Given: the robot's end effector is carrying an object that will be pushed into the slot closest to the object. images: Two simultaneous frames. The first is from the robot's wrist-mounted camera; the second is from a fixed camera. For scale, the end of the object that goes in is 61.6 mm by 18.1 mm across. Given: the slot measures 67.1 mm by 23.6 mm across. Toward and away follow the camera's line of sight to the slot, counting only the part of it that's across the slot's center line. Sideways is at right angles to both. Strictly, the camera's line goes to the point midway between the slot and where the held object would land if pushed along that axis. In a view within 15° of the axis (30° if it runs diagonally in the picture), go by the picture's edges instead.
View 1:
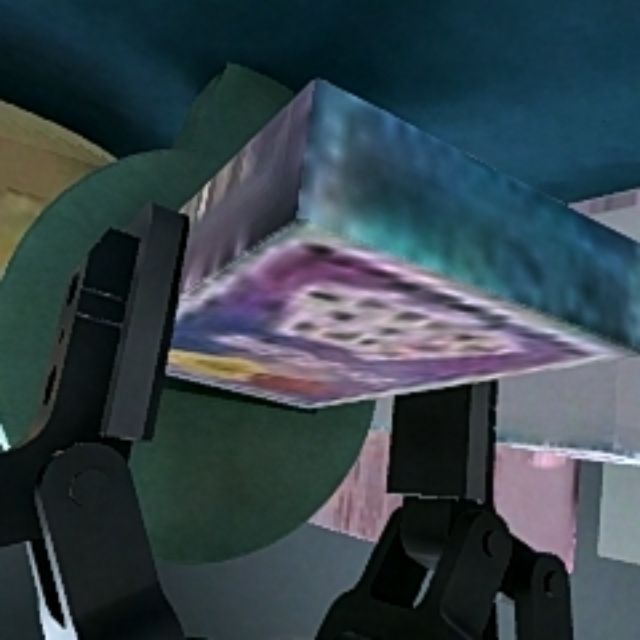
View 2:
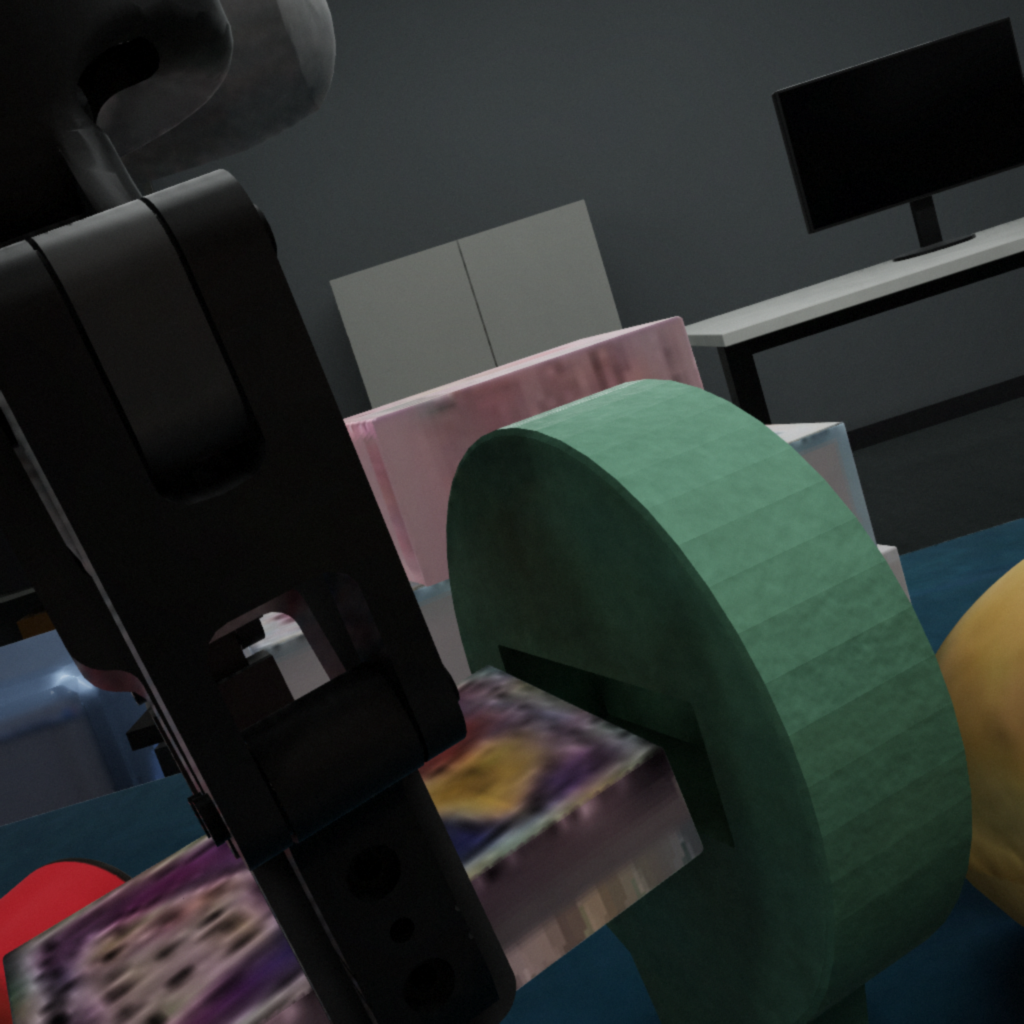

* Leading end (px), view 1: (214, 351)
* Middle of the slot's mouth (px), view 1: (217, 352)
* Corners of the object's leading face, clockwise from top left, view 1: (104, 284), (316, 347), (309, 409), (88, 357)
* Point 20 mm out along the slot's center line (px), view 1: (250, 348)
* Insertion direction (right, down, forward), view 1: [-0.50, 0.06, 0.86]
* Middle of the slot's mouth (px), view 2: (598, 731)
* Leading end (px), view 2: (586, 741)
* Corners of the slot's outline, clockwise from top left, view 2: (496, 644), (691, 702), (736, 849), (532, 752)
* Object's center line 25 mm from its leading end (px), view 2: (462, 822)
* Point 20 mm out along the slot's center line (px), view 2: (499, 782)
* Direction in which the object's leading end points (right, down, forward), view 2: [0.82, -0.45, 0.37]
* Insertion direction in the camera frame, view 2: [0.85, -0.34, 0.40]
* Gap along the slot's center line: 4.0 mm
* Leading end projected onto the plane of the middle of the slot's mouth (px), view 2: (605, 731)
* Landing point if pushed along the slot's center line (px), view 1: (208, 352)
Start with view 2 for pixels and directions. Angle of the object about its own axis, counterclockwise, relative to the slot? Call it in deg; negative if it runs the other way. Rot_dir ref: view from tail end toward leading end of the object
-3
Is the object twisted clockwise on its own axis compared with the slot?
Yes
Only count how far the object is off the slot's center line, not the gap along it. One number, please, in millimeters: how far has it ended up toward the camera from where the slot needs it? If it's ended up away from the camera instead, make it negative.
+2.5 mm
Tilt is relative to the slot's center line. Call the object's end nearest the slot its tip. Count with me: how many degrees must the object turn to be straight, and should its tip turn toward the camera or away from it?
3 degrees, away from the camera.
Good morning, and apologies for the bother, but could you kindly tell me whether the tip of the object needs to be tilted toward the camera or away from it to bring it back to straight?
Away
